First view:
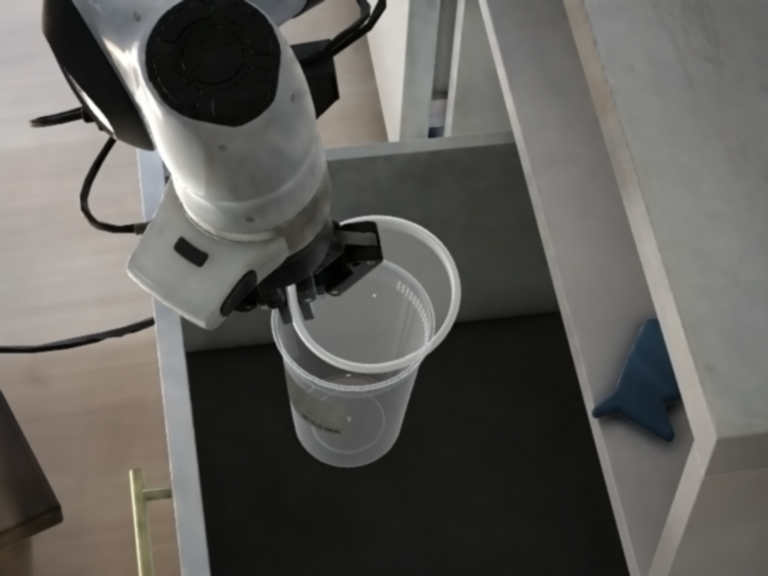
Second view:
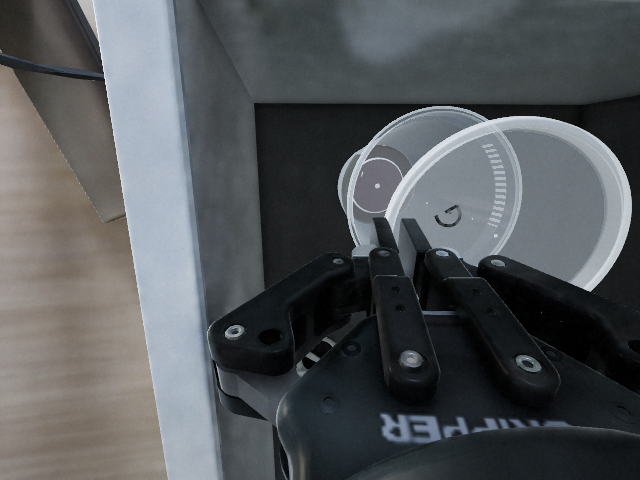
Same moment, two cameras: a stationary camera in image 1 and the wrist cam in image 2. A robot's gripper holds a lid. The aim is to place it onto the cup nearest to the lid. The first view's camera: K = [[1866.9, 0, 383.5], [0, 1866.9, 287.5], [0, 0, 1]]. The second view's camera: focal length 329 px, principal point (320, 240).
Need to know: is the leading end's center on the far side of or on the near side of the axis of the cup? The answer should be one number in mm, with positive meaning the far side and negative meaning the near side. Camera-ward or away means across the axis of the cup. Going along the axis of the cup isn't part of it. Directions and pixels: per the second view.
+14.7

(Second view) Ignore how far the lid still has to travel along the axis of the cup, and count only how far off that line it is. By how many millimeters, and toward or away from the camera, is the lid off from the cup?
14.7 mm away from the camera.

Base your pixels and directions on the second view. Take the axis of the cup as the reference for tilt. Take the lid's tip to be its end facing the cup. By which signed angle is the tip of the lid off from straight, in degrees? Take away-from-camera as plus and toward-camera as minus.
+5°

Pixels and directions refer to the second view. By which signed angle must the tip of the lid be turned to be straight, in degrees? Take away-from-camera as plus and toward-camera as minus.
-5°

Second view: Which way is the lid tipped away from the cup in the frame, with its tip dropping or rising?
rising

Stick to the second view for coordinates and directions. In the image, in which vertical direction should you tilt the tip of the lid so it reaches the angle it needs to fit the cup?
Down
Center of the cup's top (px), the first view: (353, 320)
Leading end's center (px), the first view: (374, 295)
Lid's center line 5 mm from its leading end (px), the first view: (373, 292)
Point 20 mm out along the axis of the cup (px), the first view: (354, 303)
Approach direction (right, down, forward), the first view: [-0.04, 0.58, 0.81]
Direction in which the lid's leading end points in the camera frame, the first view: [0.08, 0.42, 0.91]
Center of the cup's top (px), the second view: (437, 203)
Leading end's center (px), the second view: (495, 234)
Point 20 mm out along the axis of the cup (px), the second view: (452, 208)
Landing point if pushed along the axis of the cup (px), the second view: (453, 219)
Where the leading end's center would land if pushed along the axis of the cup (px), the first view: (372, 331)
